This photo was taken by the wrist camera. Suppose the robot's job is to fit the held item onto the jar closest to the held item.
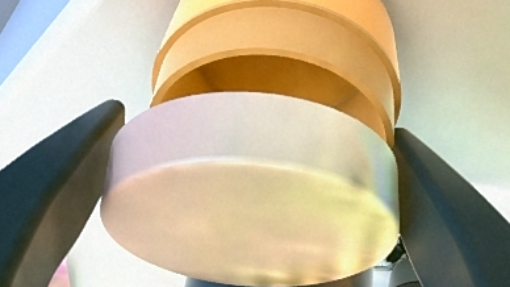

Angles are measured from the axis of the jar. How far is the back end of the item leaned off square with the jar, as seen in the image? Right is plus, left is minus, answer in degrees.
3.7°

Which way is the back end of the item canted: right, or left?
It's canted right.

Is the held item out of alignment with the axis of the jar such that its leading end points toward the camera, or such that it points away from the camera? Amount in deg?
Toward, 10.1 degrees

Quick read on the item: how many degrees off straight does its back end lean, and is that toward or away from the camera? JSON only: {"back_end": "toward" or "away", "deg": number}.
{"back_end": "away", "deg": 10.1}

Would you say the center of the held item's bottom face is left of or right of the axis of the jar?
Left

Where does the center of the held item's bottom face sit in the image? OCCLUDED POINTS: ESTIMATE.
(252, 174)

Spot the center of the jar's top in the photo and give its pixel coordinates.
(268, 143)

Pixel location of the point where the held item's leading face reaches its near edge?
(265, 92)

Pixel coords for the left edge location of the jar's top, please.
(146, 125)

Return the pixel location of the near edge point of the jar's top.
(283, 48)

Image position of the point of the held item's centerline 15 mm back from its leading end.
(248, 228)

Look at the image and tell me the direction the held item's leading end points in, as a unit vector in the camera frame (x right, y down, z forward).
[0.07, -0.88, 0.47]

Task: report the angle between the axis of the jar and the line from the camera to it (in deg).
48.3 degrees

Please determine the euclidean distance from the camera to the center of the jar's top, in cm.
18.4 cm

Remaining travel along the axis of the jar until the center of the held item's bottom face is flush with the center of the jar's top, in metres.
0.012 m

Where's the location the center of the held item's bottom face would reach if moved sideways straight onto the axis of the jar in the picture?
(263, 177)

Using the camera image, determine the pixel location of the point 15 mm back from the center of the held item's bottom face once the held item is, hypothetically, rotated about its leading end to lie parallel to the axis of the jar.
(245, 222)
